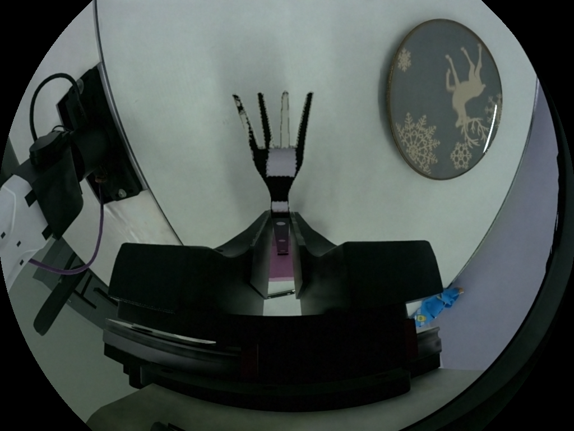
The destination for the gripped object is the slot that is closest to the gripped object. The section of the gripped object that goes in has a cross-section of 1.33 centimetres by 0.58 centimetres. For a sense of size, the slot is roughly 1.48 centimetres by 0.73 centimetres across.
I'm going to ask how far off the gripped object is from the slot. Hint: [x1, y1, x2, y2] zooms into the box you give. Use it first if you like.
[220, 200, 320, 300]
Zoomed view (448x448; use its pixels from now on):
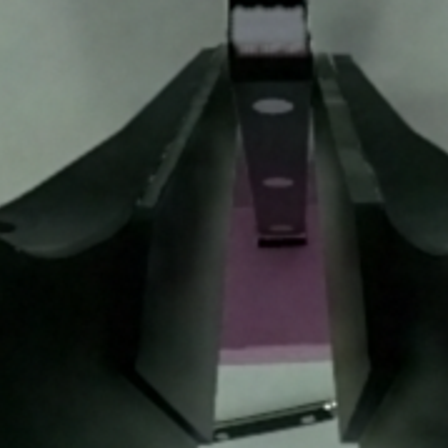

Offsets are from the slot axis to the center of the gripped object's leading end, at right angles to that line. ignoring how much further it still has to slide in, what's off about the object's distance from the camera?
it's too far

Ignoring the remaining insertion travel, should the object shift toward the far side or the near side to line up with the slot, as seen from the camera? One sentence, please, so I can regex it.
It should shift toward the near side.

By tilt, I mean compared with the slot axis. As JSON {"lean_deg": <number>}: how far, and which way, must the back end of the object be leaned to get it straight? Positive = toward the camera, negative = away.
{"lean_deg": -3}

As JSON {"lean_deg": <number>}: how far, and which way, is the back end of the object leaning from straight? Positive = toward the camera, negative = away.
{"lean_deg": 3}

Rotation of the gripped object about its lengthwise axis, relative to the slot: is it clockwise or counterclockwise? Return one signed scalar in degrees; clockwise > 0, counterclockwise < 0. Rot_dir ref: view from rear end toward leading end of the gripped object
2

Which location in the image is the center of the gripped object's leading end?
(281, 227)

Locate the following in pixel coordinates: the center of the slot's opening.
(280, 234)

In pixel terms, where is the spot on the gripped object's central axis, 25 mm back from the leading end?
(280, 206)

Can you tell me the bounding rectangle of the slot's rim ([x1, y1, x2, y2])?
[253, 220, 308, 248]

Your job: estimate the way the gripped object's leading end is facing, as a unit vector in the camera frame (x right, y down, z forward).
[-0.01, 0.38, 0.92]

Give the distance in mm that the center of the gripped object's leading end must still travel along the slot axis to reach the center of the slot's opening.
Hard to tell at this size: probably 0 to 7 mm. A closer look would help.

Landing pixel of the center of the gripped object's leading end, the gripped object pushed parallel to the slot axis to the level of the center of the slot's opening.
(281, 228)

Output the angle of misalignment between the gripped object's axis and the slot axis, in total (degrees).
3°
